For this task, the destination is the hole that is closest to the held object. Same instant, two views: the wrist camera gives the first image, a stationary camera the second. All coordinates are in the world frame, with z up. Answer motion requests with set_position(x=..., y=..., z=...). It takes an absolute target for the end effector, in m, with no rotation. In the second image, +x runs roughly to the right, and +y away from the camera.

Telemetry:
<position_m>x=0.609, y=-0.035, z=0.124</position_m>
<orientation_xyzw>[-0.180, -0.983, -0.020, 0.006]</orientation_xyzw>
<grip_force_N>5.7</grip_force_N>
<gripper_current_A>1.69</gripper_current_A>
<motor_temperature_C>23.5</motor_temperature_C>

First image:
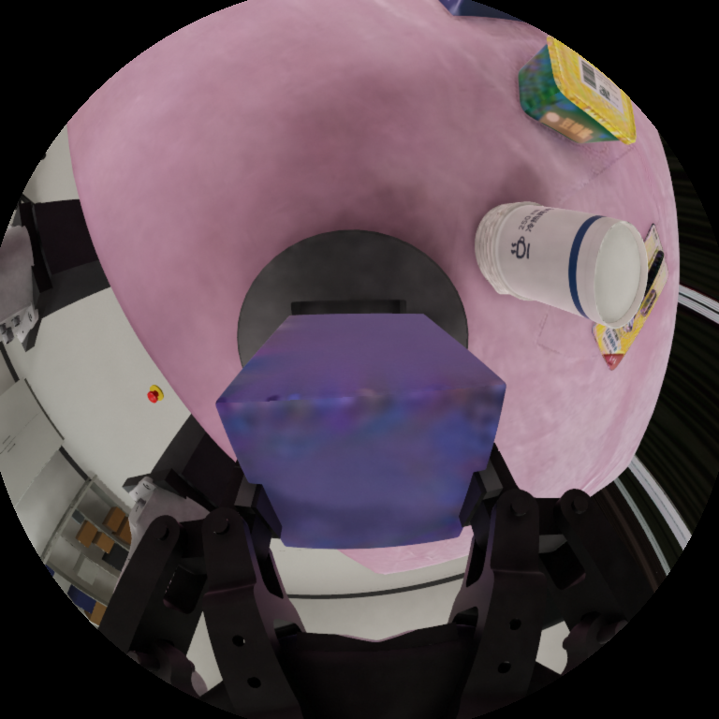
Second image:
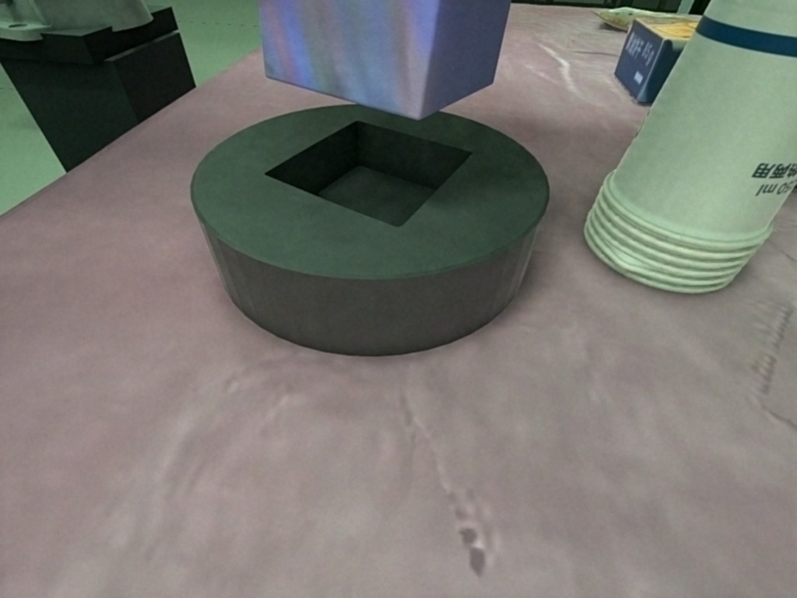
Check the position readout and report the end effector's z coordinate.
0.124

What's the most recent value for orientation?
[-0.180, -0.983, -0.020, 0.006]

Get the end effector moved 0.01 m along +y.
set_position(x=0.609, y=-0.025, z=0.124)
